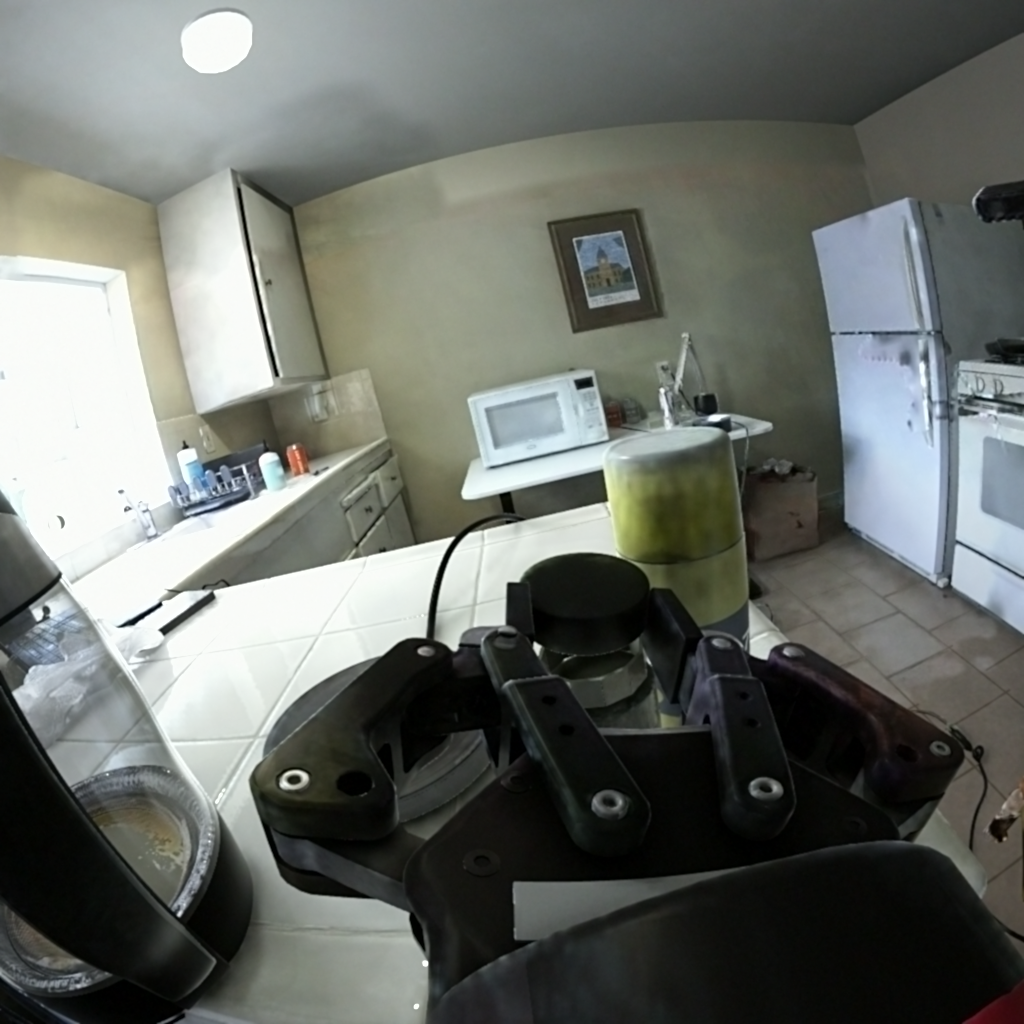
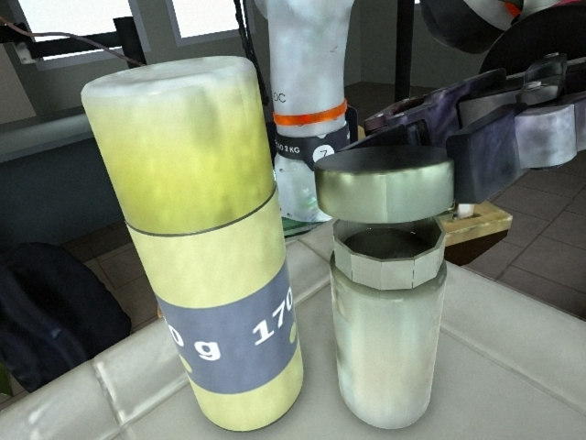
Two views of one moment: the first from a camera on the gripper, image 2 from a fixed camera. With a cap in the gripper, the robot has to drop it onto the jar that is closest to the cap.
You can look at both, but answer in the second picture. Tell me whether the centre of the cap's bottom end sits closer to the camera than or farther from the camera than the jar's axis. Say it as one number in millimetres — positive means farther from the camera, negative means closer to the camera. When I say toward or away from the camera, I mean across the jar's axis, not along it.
-1.8

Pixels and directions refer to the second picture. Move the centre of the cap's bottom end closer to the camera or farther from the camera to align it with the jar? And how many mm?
Farther, 1.8 mm

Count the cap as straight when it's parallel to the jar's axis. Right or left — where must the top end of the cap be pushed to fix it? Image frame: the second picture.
It must be pushed to the right.

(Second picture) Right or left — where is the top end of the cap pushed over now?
It is pushed over to the left.

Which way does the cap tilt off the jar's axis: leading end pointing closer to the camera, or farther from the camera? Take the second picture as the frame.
Closer

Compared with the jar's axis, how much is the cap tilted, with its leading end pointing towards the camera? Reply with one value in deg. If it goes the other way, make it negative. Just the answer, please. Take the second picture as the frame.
11
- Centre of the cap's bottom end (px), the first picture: (583, 617)
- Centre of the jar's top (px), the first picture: (590, 649)
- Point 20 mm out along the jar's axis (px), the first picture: (580, 600)
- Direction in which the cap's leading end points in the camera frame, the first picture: [0.08, 0.92, 0.39]
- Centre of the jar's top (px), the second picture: (386, 228)
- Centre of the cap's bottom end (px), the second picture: (382, 200)
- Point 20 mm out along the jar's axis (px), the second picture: (387, 175)
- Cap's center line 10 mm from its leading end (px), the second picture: (381, 170)
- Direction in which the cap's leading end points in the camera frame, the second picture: [0.11, 0.94, 0.34]
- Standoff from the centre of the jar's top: 12.1 mm
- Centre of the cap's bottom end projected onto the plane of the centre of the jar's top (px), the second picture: (382, 230)
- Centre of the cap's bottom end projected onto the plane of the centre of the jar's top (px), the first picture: (589, 646)

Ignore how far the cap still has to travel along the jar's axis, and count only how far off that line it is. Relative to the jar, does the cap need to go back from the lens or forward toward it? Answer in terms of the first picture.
Forward toward the lens, 2.3 mm.

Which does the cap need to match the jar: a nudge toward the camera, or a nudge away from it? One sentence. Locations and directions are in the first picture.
It needs a nudge toward the camera.
